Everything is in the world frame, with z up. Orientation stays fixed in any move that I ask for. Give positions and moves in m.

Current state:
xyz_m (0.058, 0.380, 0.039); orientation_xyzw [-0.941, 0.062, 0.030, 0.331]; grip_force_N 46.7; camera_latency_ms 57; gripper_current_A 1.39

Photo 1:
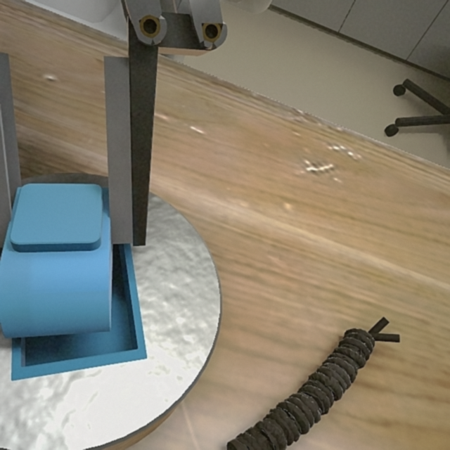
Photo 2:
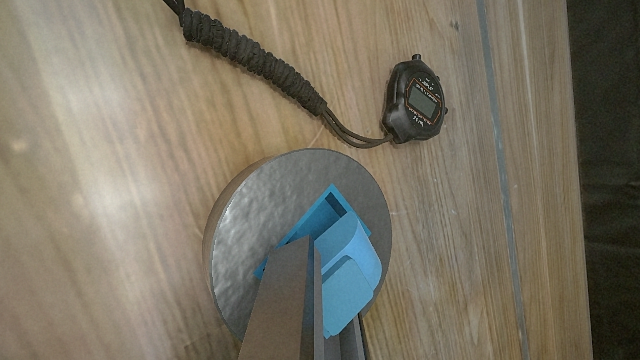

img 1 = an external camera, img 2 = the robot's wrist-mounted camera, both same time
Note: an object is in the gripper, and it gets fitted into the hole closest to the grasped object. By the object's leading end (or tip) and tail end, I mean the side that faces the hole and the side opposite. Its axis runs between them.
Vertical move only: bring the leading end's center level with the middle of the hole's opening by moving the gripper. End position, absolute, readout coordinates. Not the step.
(0.058, 0.380, 0.032)

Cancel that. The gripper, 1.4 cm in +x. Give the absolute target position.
(0.072, 0.380, 0.039)
